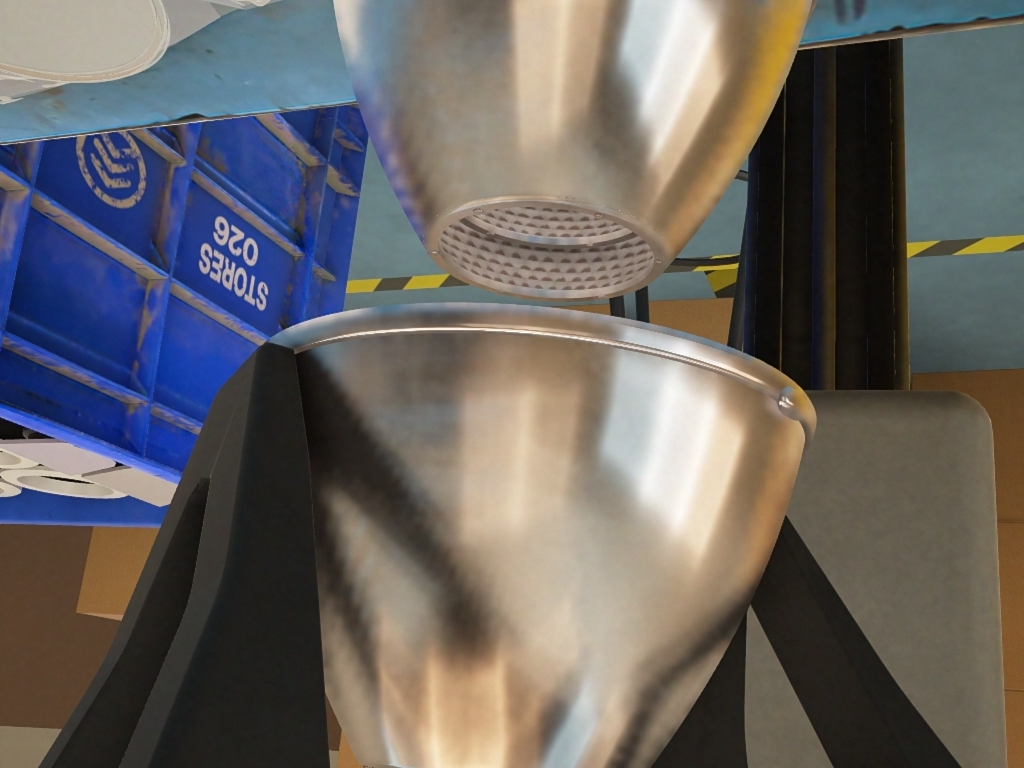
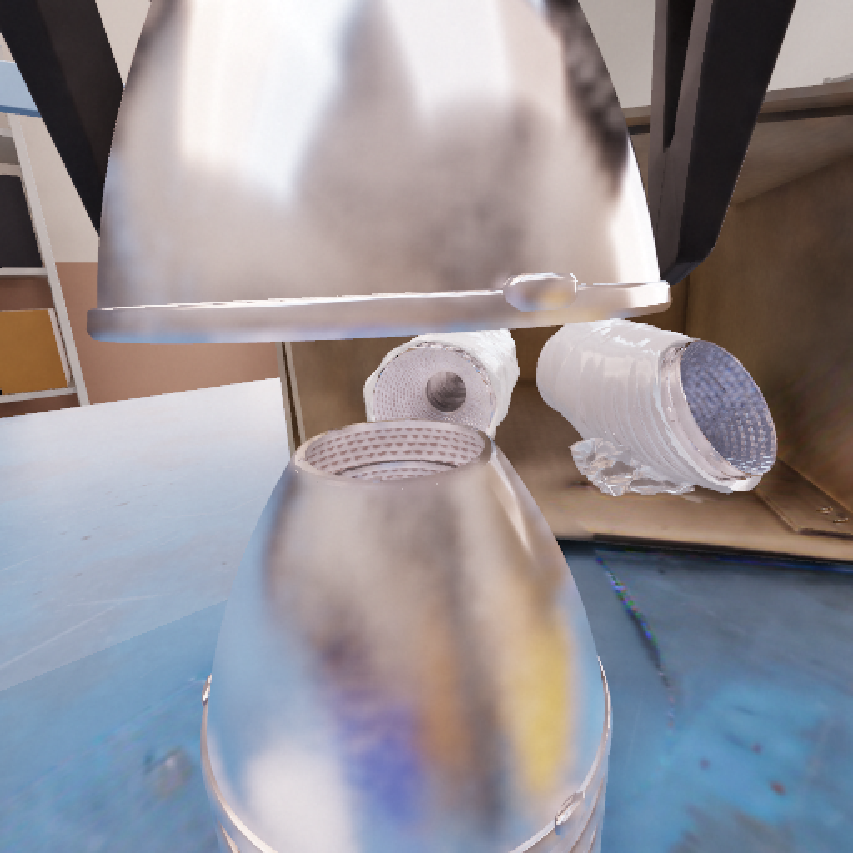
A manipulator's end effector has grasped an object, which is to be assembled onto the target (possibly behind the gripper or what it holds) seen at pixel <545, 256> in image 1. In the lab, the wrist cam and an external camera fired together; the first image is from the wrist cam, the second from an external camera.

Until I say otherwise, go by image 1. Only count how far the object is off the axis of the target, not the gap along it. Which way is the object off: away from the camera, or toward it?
away
